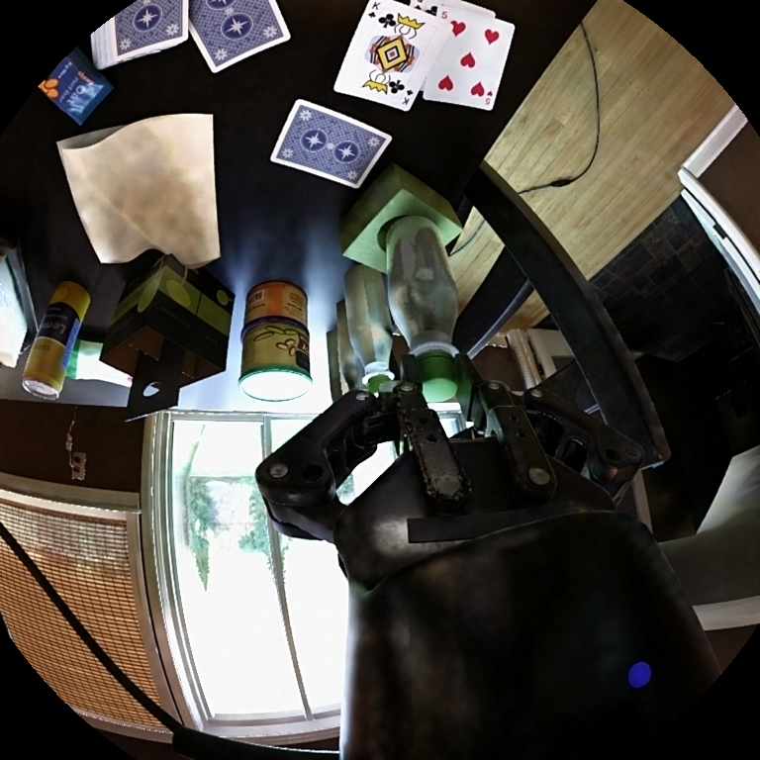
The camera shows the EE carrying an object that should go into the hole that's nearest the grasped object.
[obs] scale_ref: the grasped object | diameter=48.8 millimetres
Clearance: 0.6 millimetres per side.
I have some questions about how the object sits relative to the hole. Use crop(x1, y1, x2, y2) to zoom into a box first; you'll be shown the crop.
crop(200, 160, 520, 480)
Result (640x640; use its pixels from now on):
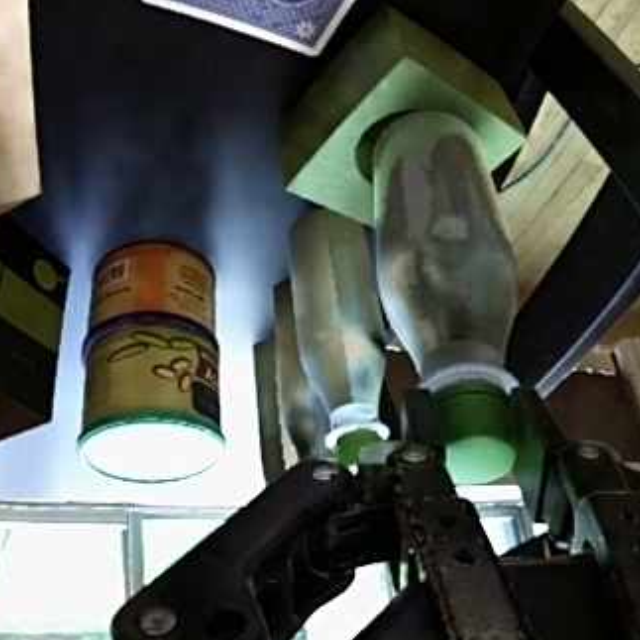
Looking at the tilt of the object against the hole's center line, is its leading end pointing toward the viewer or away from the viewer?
Away
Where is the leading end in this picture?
(428, 159)
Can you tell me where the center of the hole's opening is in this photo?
(408, 152)
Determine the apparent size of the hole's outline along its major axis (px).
109
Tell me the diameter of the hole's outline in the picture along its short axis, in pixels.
81
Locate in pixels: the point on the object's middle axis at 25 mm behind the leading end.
(432, 186)
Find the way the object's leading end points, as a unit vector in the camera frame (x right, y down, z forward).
[0.00, -0.81, 0.59]
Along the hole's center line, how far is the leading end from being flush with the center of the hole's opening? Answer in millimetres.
7.4 mm
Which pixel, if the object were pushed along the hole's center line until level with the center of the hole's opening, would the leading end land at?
(424, 149)
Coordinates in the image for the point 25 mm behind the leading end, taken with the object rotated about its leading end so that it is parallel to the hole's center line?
(440, 195)
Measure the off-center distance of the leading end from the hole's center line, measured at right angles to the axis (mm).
7.4
